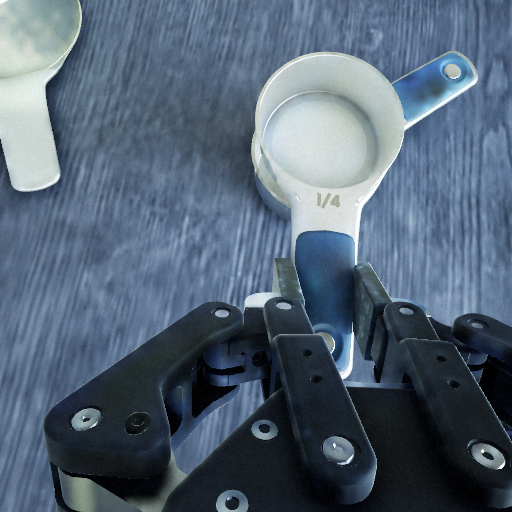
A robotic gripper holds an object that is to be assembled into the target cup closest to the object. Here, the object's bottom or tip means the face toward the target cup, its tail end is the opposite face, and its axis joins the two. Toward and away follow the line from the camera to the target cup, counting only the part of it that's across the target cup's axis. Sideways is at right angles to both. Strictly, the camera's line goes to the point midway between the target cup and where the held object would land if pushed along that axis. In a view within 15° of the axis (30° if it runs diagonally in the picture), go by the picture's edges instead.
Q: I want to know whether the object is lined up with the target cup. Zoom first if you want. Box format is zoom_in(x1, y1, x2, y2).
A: zoom_in(190, 50, 480, 340)
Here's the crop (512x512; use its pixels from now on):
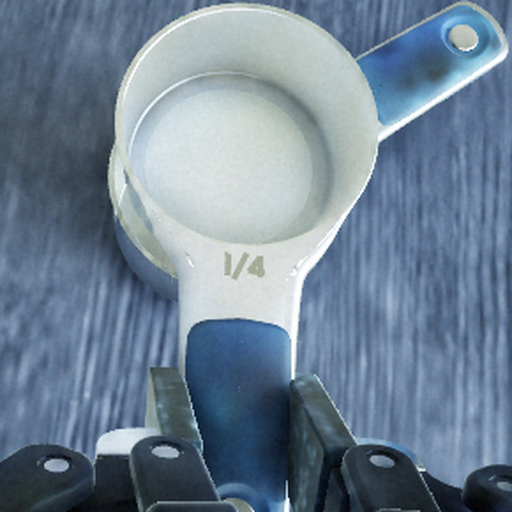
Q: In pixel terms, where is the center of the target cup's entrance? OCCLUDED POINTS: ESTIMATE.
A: (225,180)
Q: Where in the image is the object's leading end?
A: (228,168)
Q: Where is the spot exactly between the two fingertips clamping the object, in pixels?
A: (228,409)
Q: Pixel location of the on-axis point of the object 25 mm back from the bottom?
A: (247,123)
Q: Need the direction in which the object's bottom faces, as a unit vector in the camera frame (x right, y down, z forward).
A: [-0.03, 0.16, 0.99]
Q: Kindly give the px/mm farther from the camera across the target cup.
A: 3.2
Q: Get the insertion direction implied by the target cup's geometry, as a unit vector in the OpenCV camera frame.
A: [-0.09, 0.23, 0.97]
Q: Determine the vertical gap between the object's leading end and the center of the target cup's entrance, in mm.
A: 14.5 mm
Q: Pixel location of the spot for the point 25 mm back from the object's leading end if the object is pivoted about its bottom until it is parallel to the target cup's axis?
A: (254,116)
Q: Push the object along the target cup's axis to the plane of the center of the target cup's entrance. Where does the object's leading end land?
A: (216,193)
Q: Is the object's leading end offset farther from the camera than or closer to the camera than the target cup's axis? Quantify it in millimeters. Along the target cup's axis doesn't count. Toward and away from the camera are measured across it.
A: closer, 5.1 mm
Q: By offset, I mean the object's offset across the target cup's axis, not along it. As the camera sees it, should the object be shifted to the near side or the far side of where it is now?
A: the far side
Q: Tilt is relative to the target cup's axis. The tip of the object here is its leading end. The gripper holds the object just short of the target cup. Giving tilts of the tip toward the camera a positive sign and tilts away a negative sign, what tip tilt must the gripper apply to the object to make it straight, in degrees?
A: +5°
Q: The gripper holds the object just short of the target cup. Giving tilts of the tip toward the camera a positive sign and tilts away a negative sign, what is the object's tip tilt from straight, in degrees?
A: -5°
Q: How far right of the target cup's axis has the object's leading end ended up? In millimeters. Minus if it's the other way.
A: -0.7
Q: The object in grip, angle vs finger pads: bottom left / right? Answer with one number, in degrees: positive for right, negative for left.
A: 0
